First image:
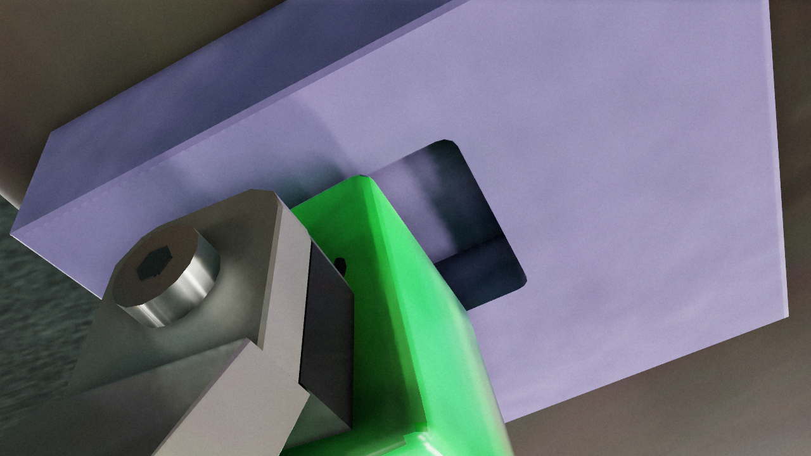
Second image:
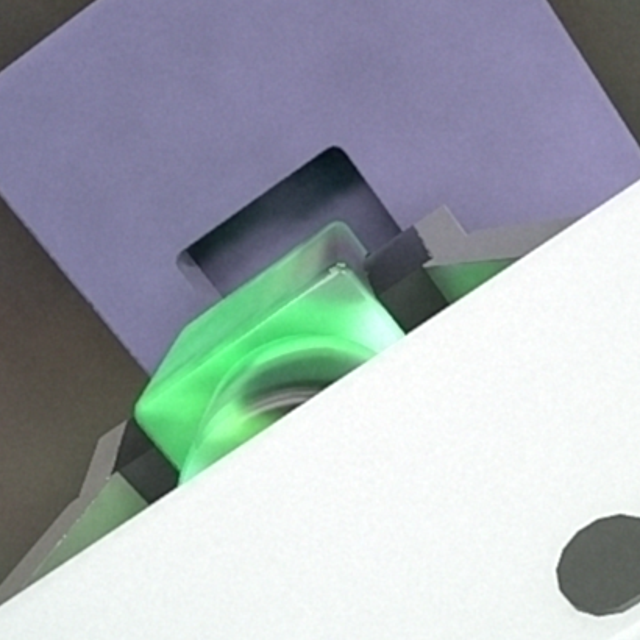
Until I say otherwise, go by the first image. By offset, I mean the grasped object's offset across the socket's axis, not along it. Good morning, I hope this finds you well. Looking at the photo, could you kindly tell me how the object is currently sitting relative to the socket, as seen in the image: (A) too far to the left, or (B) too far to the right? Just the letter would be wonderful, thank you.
A

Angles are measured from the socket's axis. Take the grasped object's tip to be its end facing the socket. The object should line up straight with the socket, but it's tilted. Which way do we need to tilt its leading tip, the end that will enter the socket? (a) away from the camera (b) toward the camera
b

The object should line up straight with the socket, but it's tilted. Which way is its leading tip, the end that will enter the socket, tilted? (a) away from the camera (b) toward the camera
a

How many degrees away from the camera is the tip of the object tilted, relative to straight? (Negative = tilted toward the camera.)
2°

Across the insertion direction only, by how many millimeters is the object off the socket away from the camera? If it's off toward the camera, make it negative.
-1.6 mm

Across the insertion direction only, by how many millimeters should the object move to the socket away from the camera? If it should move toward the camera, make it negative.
+1.6 mm

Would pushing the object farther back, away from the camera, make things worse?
No

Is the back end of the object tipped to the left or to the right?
right

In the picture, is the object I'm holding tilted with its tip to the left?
Yes

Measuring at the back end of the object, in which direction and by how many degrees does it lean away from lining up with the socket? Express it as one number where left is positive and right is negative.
-2°
